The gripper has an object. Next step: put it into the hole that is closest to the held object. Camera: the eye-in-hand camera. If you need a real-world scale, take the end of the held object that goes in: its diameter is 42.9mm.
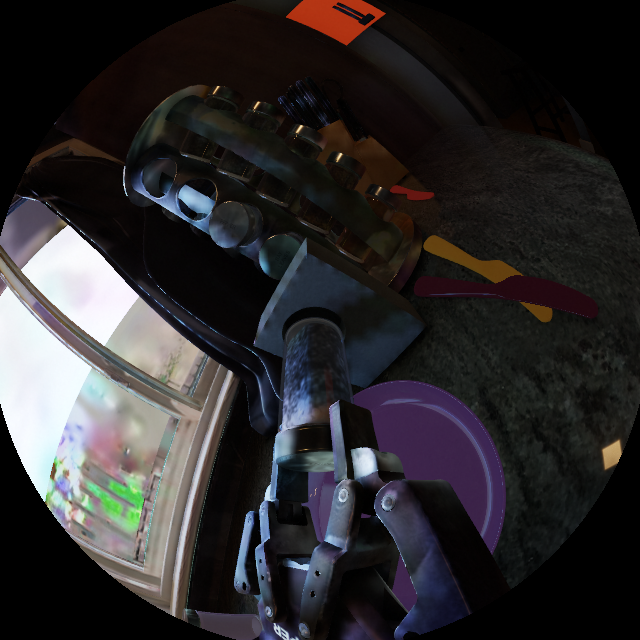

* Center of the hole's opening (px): [314, 334]
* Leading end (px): [313, 337]
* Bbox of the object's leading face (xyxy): [285, 315, 341, 356]
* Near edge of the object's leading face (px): [312, 315]
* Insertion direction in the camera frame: [-0.06, -0.55, 0.83]
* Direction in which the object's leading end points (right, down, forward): [-0.05, -0.63, 0.77]
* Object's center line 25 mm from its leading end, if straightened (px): [315, 361]
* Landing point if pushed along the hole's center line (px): [313, 334]
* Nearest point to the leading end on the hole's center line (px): [314, 338]
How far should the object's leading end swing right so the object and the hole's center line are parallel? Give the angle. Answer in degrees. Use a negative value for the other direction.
-1.2
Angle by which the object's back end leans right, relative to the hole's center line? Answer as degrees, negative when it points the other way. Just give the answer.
-1.2
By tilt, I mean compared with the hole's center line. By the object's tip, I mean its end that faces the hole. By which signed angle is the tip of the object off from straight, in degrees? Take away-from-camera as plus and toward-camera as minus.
-5.9°
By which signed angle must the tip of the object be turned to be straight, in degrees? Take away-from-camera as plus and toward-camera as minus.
+5.9°
